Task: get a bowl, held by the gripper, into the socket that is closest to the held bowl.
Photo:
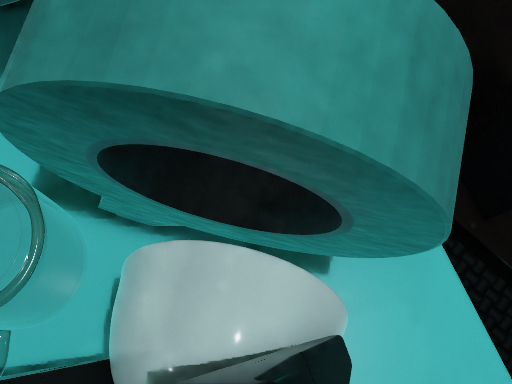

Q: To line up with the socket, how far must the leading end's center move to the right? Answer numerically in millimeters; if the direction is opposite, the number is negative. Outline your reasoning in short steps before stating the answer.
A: Leading end at x=233, y=299, socket at x=219, y=196
Gap along the axis ≈ 30.9 mm
Pushed straight in, it lands at x=253, y=219
Its miss has a component of 39.0 px to the right
Scale that way ≈ 2.77 px/mm
Offset = 39.0 / 2.77 = 14.1 mm
Final answer: -14.1
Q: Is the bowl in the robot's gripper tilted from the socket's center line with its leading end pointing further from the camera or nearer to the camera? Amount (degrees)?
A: Further, 19°
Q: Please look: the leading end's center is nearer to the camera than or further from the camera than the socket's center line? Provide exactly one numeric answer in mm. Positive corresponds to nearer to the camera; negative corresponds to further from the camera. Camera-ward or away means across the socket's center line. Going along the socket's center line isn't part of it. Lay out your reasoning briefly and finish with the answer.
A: Leading end at x=233, y=299, socket at x=219, y=196
Gap along the axis ≈ 30.9 mm
Pushed straight in, it lands at x=253, y=219
Its miss has a component of 12.9 px further from the camera
Scale that way ≈ 0.64 px/mm
Offset = 12.9 / 0.64 = 20.2 mm
Final answer: -20.2
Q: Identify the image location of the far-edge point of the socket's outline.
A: x=216, y=221
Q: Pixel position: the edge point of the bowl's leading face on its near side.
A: x=251, y=247
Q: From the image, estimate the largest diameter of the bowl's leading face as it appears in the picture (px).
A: 231 px
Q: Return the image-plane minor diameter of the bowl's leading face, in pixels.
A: 93 px
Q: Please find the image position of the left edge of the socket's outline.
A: x=99, y=165
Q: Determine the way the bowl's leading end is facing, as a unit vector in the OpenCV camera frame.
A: [0.20, -0.80, 0.57]
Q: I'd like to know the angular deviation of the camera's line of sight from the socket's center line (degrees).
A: 76°
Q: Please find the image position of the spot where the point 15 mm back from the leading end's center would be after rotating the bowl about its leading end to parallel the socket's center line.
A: x=222, y=341
